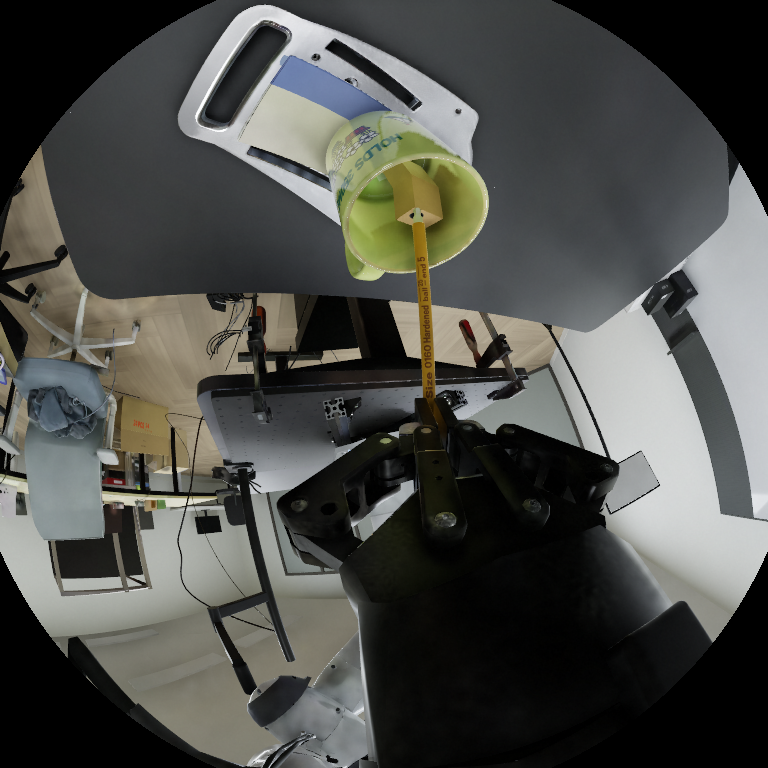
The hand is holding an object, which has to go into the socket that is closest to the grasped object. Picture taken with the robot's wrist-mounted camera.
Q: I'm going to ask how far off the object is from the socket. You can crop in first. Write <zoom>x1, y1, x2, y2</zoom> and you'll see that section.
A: <zoom>370, 170, 470, 270</zoom>
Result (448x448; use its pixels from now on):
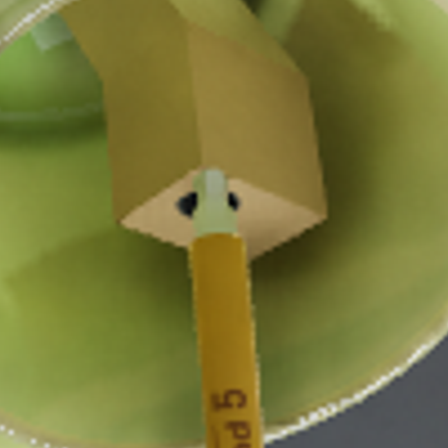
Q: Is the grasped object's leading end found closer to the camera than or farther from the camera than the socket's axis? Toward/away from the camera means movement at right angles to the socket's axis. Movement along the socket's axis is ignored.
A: Closer
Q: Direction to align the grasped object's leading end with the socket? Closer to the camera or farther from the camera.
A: Farther
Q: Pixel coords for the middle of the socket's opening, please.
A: (208, 204)
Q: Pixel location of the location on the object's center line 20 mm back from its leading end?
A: (222, 300)
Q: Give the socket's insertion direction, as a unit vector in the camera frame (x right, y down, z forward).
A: [-0.05, -1.00, -0.02]
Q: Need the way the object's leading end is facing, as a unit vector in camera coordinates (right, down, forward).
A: [-0.06, -0.99, -0.12]
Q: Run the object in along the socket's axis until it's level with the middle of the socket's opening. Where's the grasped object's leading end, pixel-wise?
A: (208, 162)
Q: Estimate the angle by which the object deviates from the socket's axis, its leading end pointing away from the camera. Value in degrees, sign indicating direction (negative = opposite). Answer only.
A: -6
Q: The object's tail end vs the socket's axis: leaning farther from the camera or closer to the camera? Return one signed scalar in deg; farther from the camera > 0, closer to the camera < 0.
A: 6
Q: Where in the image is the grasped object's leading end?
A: (210, 173)
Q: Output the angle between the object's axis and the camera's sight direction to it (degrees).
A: 62
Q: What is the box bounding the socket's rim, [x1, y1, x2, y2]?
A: [180, 190, 237, 218]
